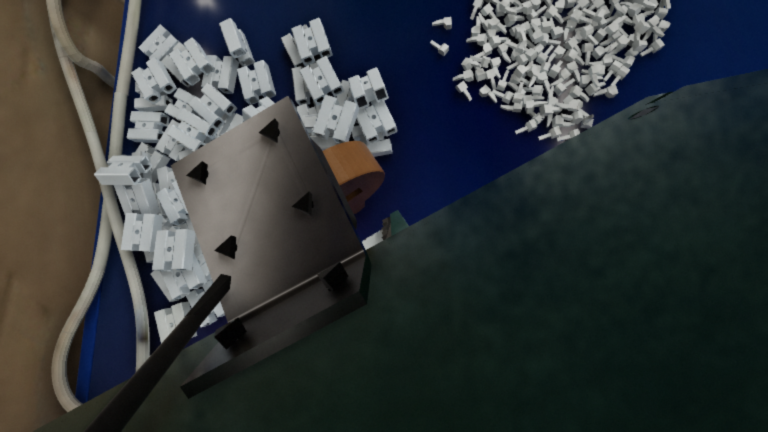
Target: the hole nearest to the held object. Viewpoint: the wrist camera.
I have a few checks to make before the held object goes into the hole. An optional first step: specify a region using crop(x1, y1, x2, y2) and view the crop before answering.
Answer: crop(300, 150, 430, 280)
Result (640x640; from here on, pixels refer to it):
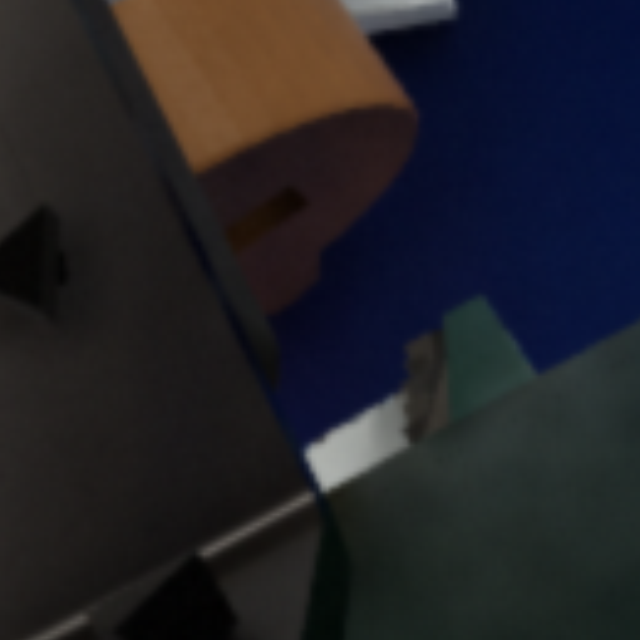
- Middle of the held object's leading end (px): (352, 432)
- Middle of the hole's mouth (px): (208, 257)
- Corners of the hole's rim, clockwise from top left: (103, 313), (290, 185), (310, 203), (131, 325)
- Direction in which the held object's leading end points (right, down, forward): [-0.45, -0.84, 0.31]
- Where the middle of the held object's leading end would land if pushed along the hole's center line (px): (222, 231)
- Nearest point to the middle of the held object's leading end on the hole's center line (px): (335, 453)
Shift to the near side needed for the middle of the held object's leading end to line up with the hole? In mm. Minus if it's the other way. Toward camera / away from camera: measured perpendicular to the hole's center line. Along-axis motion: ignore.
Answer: -5.2
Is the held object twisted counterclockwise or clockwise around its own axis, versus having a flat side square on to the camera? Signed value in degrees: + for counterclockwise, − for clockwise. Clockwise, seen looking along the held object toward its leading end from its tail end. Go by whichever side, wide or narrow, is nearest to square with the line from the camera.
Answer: 9
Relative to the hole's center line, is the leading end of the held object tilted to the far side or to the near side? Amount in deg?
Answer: Far side, 7°
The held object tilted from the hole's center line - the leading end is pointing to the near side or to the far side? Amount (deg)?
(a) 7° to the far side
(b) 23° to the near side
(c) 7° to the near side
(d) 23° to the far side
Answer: a
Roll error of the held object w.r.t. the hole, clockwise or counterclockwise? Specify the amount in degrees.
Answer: Counterclockwise, 2°
